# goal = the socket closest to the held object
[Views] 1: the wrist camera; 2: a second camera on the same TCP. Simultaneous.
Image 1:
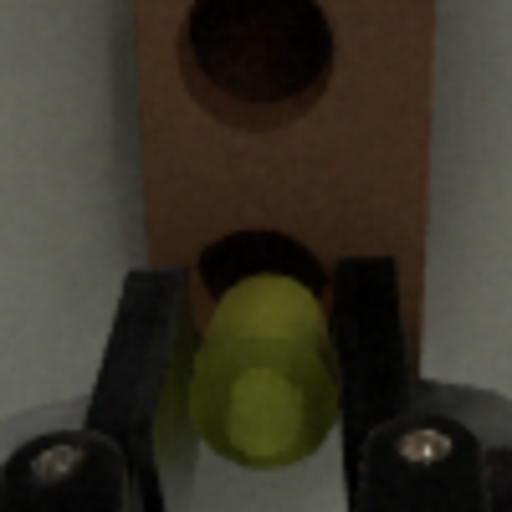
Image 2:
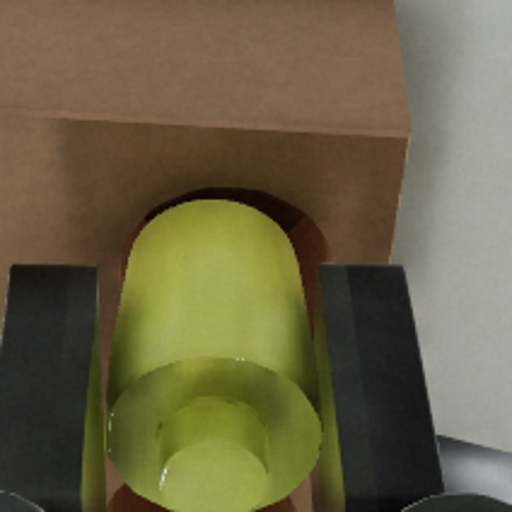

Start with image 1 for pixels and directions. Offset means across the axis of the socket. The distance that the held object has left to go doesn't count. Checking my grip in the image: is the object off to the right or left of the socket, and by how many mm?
Right, 2.0 mm

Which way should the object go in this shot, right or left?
It should go left.

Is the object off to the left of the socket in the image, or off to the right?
It's off to the right.

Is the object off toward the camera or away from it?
away
